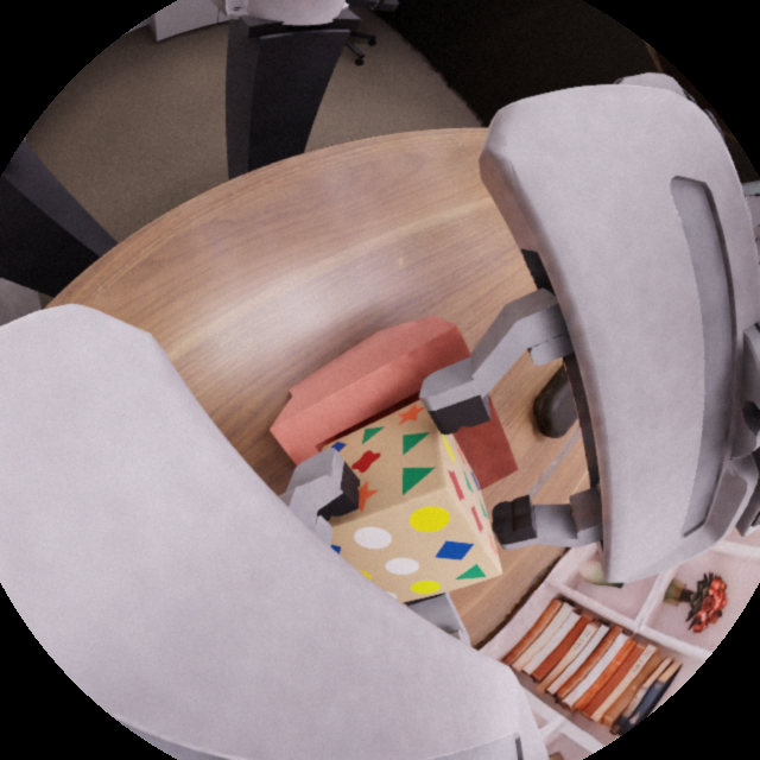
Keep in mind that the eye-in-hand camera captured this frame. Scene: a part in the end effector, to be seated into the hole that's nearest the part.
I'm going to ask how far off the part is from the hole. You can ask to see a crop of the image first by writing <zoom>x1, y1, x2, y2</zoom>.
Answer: <zoom>220, 350, 520, 650</zoom>
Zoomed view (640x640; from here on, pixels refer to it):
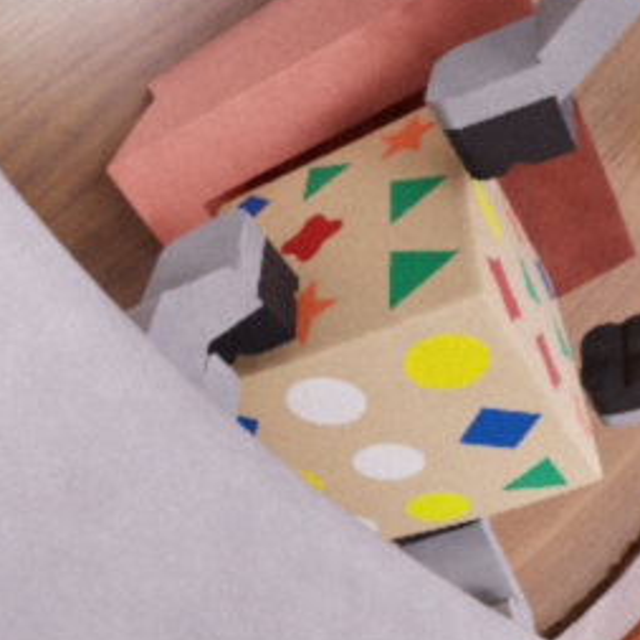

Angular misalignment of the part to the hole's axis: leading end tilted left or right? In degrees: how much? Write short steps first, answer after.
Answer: Leading end at (391, 246)
50 mm back along its center line: (389, 430)
If it were straight, that would be at (418, 415)
The difference has a component of 31.0 px left
At about 6.16 px/mm, that's 31.0 / 6.16 = 5.0 mm
Its back end leans asin(5.0 / 50) = 6° that way, so its leading end points right
Answer: right, 6°

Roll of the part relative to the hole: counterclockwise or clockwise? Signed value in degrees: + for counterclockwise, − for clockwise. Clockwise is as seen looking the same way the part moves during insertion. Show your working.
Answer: Across its leading end, its midline runs from (288, 288) to (505, 195)
Matched to the hole, that would run from (286, 287) to (507, 197)
So it's rolled about 1° counterclockwise
Answer: 1

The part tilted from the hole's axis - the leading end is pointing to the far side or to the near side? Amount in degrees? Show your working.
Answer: If it were straight, the part would be seen about 35° from end-on
It's seen about 39° from end-on
Its back end leans 39 - 35 = 4° to the far side, so its leading end points to the near side
Answer: near side, 4°
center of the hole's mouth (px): (374, 244)
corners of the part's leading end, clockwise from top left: (219, 204), (448, 92), (550, 278), (347, 357)
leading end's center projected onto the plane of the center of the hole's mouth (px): (389, 236)
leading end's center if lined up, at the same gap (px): (376, 255)
